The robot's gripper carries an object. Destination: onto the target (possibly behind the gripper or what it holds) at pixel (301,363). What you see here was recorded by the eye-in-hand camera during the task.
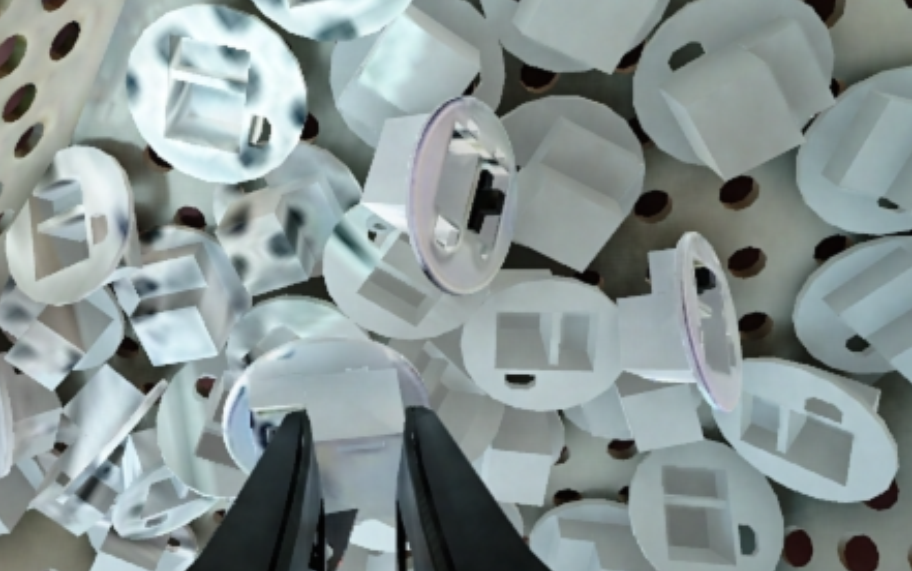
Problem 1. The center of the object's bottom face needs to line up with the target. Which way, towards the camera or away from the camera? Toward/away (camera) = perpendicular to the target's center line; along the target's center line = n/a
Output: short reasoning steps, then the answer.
Leading end at [327, 412], target at [301, 363]
Gap along the axis ≈ 29.0 mm
Pushed straight on, it lands at [349, 306]
Its miss has a component of 66.7 px towards the camera
Scale that way ≈ 3.76 px/mm
Offset = 66.7 / 3.76 = 17.7 mm
Answer: away
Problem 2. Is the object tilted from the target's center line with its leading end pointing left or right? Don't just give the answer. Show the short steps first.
Leading end at [327, 412]
20 mm back along its center line: [335, 519]
If it were straight, that would be at [304, 522]
The difference has a component of 29.2 px right
At about 7.38 px/mm, that's 29.2 / 7.38 = 4.0 mm
Its tail end leans asin(4.0 / 20) = 12° that way, so its leading end points left
Answer: left
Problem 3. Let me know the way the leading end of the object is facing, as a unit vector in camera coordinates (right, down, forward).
[-0.10, -0.39, 0.91]
